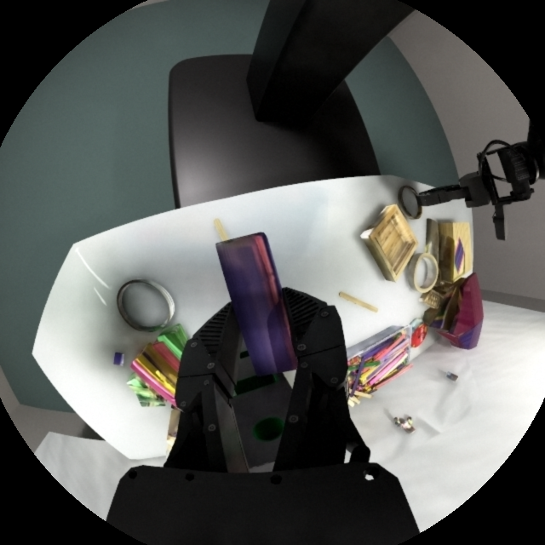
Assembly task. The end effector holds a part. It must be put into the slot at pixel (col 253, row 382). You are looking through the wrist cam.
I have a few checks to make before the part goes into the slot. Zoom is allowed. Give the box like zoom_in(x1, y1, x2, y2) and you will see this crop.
zoom_in(160, 210, 380, 430)
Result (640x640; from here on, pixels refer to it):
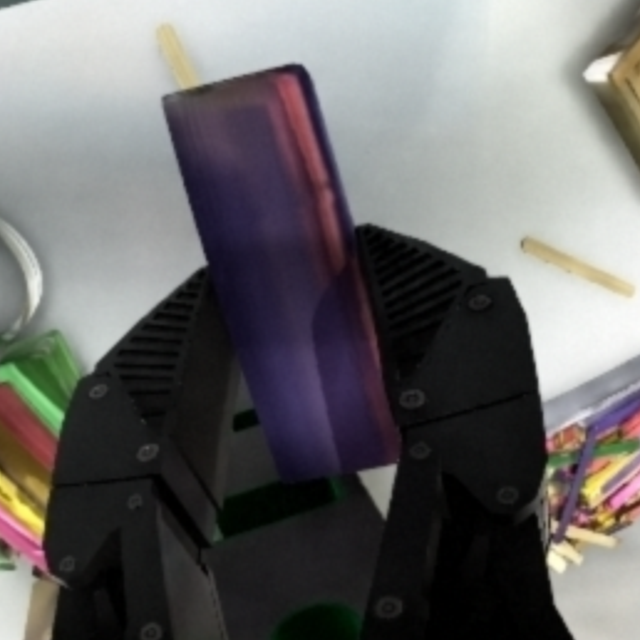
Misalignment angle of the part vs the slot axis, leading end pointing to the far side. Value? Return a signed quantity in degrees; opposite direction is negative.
+5.1
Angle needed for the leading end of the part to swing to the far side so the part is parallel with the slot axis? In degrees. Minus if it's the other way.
-5.1
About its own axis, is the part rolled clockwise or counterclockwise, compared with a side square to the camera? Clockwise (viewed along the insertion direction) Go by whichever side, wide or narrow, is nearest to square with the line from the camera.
Clockwise
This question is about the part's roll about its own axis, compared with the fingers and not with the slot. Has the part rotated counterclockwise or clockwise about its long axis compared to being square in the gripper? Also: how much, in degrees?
0.3° counterclockwise
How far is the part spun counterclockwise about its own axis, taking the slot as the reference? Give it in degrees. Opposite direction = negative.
-15.9
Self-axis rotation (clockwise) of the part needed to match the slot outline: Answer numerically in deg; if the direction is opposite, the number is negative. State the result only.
-15.9
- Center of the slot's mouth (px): (271, 502)
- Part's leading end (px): (348, 457)
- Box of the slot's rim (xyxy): [207, 464, 341, 541]
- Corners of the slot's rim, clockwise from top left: (207, 504), (324, 464), (341, 498), (212, 541)
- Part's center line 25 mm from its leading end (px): (329, 396)
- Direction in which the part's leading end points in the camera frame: [0.24, 0.94, 0.24]
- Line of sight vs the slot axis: 53.7°
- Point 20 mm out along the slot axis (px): (251, 456)
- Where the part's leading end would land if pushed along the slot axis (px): (356, 479)
